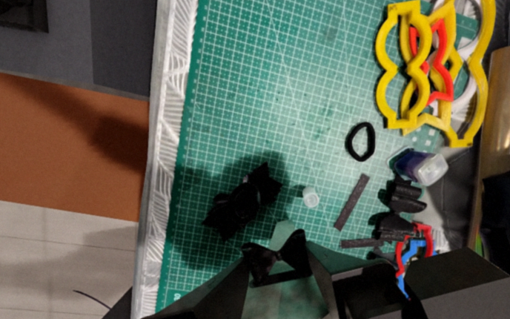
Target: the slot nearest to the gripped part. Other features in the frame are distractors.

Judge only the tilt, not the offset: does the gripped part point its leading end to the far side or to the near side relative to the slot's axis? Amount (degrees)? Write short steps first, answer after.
If it were straight, the gripped part would be seen about 55° from end-on
It's seen about 50° from end-on
Its rear end leans 55 - 50 = 5° to the near side, so its leading end points to the far side
So: 5° to the far side
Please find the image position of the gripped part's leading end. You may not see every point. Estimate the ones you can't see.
(282, 275)
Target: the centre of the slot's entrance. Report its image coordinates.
(283, 277)
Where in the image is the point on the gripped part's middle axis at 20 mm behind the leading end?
(277, 254)
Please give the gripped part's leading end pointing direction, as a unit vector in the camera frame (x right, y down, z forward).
[0.20, 0.93, 0.30]
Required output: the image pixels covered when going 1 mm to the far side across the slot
0.8
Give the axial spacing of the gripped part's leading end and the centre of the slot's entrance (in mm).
1.5
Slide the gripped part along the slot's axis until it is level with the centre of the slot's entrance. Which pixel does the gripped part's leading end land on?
(283, 277)
